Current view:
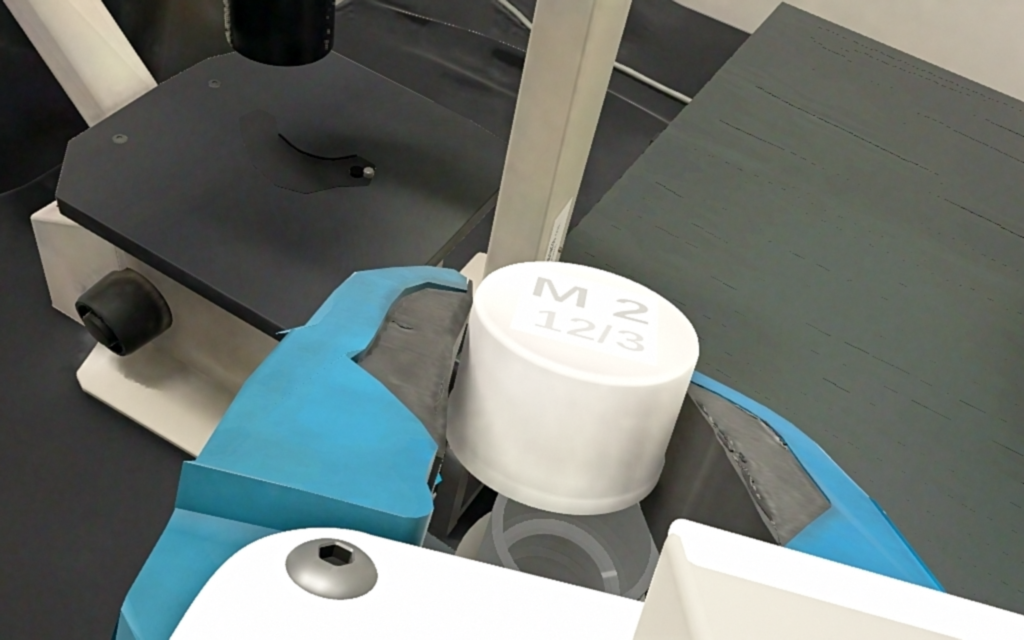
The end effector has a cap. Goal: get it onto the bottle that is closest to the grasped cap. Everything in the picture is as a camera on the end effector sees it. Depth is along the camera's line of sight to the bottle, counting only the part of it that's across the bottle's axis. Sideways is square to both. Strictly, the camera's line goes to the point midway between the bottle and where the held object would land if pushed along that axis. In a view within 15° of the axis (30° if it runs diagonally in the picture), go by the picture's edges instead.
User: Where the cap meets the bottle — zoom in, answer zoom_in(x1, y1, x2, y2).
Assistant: zoom_in(200, 130, 710, 640)
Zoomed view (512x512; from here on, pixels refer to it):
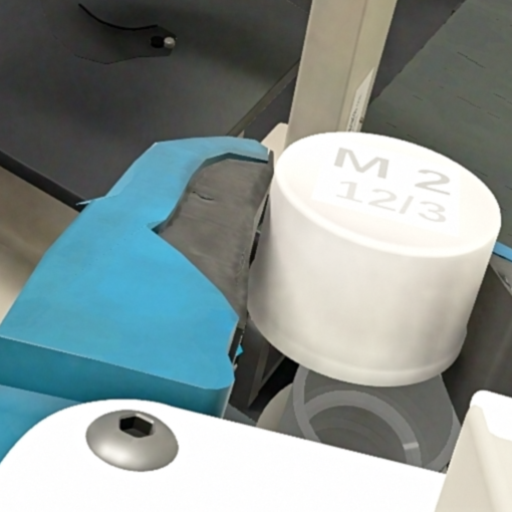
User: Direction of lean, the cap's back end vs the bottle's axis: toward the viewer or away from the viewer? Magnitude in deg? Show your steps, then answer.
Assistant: If it were straight, the cap would be seen about 37° from end-on
It's seen about 54° from end-on
Its back end leans 54 - 37 = 17° away from the viewer, so its lower end points toward the viewer
Final answer: 17 degrees away
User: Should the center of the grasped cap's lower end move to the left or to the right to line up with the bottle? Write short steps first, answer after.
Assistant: Lower end at [354, 307], bottle at [378, 401]
Gap along the axis ≈ 20.9 mm
Pushed straight on, it lands at [332, 365]
Its miss has a component of 57.2 px to the left
Scale that way ≈ 5.0 px/mm
Offset = 57.2 / 5.0 = 11.4 mm
Final answer: right
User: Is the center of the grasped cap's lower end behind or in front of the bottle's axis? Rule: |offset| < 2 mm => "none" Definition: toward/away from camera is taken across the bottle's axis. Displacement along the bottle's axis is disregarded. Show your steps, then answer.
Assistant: Lower end at [354, 307], bottle at [378, 401]
Gap along the axis ≈ 20.9 mm
Pushed straight on, it lands at [332, 365]
Its miss has a component of 12.9 px away from the viewer
Scale that way ≈ 4.24 px/mm
Offset = 12.9 / 4.24 = 3.0 mm
Final answer: behind
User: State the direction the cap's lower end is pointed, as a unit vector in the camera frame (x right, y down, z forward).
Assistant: [-0.20, 0.85, 0.49]
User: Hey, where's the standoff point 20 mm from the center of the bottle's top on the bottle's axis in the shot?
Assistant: [405, 348]
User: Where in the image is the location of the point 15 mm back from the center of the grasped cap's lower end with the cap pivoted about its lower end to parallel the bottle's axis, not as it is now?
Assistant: [374, 258]
